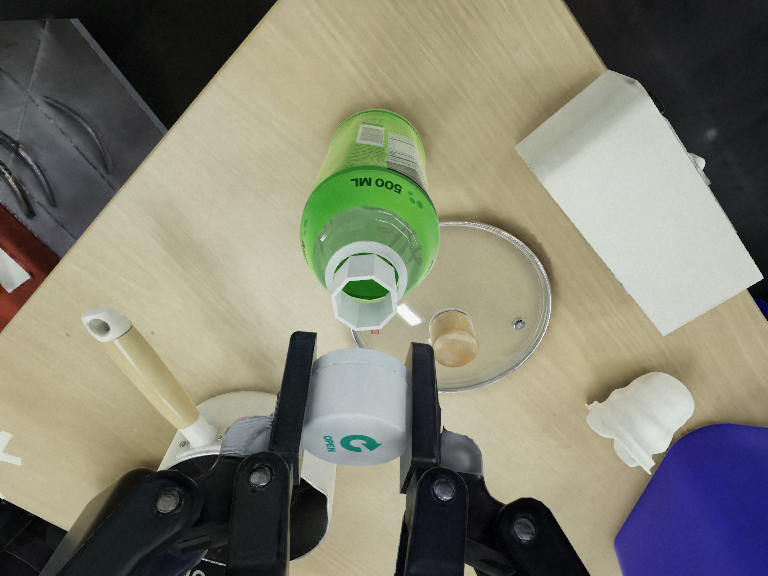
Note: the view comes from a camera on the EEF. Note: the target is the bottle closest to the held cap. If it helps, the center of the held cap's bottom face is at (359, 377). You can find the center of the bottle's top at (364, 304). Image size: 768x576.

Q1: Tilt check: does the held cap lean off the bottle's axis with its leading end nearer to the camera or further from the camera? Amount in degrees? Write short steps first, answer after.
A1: Leading end at (359, 377)
20 mm back along its center line: (354, 441)
If it were straight, that would be at (355, 428)
The difference has a component of 15.5 px further from the camera
At about 2.73 px/mm, that's 15.5 / 2.73 = 5.7 mm
Its tail end leans asin(5.7 / 20) = 17° that way, so its leading end points nearer to the camera
Answer: 17° nearer
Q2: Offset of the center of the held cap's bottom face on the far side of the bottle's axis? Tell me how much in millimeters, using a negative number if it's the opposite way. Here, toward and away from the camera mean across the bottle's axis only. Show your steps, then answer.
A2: Leading end at (359, 377), bottle at (364, 304)
Gap along the axis ≈ 39.1 mm
Pushed straight on, it lands at (365, 306)
Its miss has a component of 1.7 px further from the camera
Scale that way ≈ 2.34 px/mm
Offset = 1.7 / 2.34 = 0.7 mm
Answer: 0.7
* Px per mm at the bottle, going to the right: 2.8
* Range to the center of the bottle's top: 17.6 cm
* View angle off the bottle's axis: 32°
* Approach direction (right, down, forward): [0.01, -0.50, 0.87]
